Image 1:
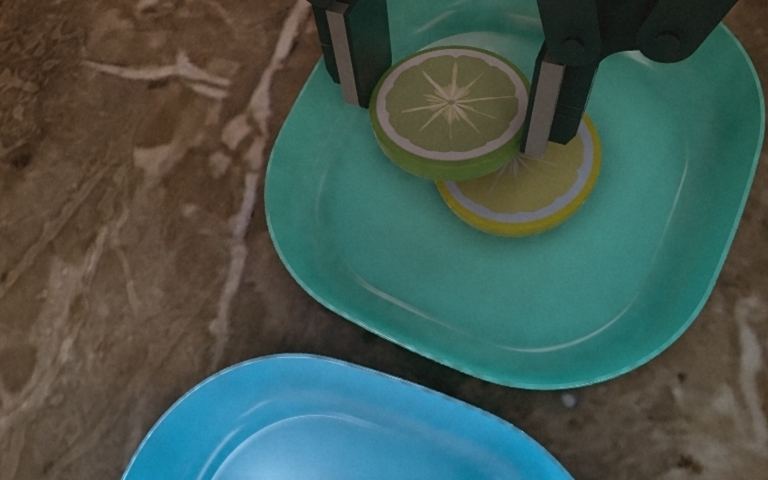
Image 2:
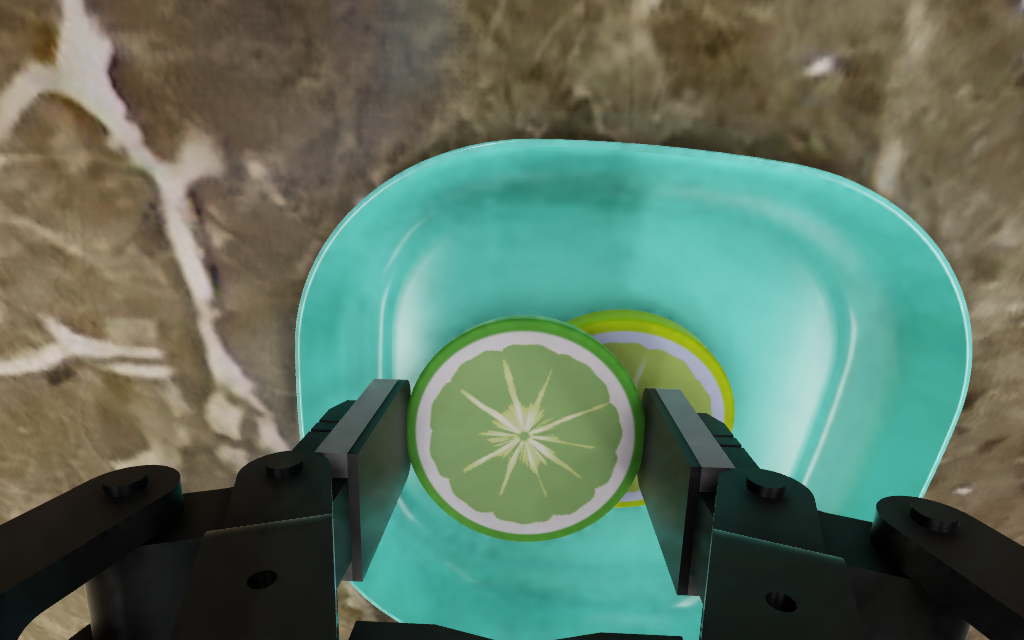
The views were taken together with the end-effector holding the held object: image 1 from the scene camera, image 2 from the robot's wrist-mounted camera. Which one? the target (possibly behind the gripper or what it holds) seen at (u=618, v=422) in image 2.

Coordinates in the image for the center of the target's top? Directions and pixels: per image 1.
(513, 152)

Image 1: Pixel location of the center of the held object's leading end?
(451, 120)

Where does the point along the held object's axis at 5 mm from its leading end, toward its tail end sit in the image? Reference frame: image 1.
(451, 109)

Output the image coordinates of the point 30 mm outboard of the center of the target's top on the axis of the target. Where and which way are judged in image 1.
(514, 97)

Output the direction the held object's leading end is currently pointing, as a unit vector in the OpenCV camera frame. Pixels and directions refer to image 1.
[0.10, 0.52, 0.85]

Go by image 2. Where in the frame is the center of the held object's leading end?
(525, 420)

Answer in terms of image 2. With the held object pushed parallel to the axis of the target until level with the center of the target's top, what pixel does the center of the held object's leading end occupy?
(526, 407)

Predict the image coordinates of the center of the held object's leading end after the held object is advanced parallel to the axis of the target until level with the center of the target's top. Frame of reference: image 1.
(452, 128)

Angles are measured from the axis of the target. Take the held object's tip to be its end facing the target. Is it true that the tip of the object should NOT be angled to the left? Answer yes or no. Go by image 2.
yes

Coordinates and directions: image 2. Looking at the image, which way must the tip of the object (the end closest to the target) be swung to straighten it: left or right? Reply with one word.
right

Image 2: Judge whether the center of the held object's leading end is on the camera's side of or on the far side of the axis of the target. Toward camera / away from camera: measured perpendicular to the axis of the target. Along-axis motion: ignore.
camera's side

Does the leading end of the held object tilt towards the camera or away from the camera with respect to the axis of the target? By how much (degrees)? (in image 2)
12° away

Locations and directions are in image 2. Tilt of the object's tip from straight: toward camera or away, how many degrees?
Away, 12°

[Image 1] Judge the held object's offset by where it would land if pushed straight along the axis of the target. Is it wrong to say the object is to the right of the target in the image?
Yes

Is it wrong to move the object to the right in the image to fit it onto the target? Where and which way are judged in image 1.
No
